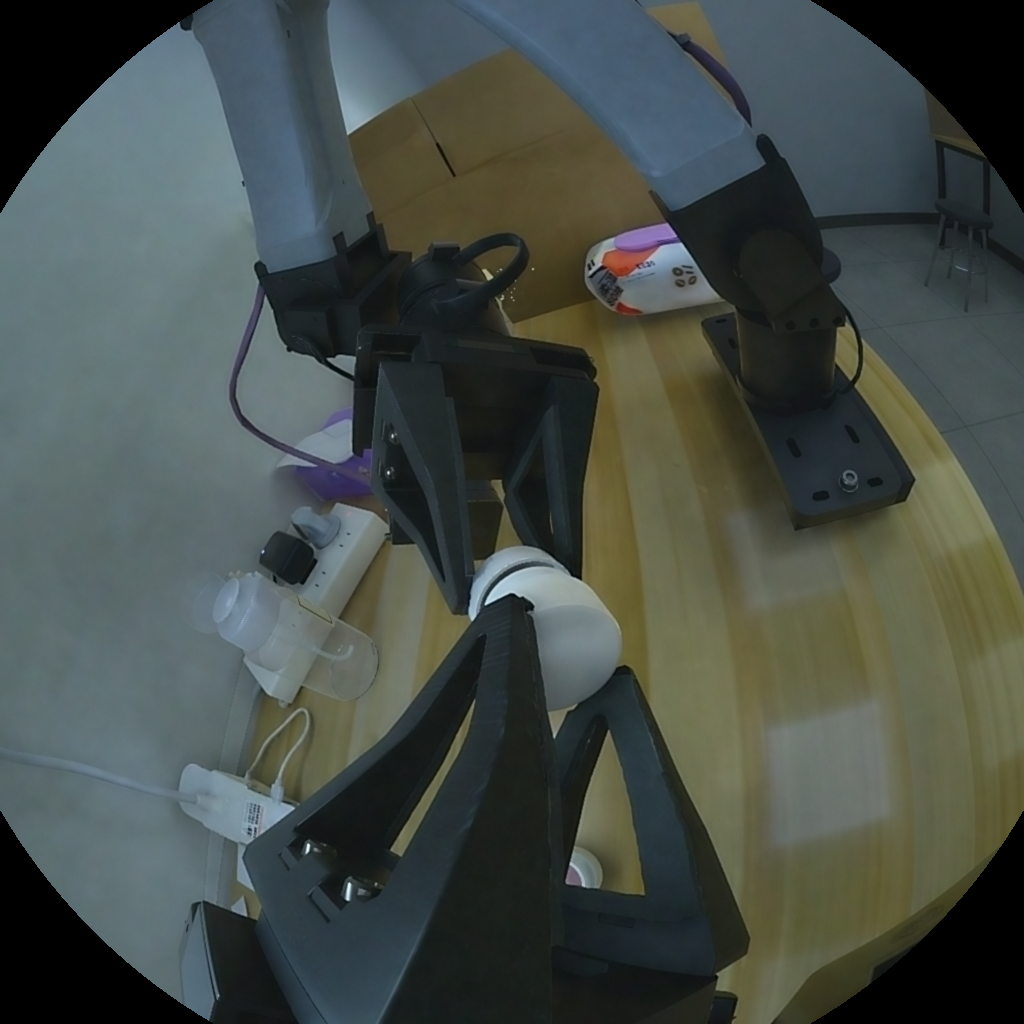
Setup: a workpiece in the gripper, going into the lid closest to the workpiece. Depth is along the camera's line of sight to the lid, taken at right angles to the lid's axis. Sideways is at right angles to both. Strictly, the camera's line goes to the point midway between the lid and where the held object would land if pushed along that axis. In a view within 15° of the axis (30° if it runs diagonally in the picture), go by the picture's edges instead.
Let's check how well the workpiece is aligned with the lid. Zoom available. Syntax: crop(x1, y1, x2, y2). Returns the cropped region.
crop(400, 520, 620, 740)
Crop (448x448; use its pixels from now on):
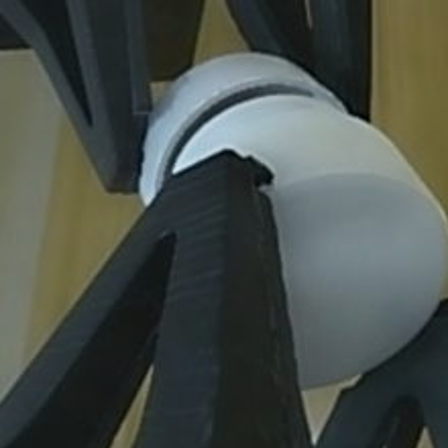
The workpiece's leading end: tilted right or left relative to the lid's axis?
right
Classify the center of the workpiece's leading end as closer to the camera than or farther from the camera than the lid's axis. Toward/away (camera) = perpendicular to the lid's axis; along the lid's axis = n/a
closer
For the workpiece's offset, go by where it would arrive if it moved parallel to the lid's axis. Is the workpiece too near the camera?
Yes
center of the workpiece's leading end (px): (272, 187)
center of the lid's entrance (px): (260, 179)
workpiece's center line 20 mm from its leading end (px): (313, 274)
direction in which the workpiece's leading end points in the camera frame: [-0.20, -0.31, 0.93]
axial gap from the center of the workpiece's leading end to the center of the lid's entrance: 8.8 mm
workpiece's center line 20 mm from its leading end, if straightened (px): (338, 263)
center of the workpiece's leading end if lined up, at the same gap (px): (283, 207)
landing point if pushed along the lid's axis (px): (248, 160)
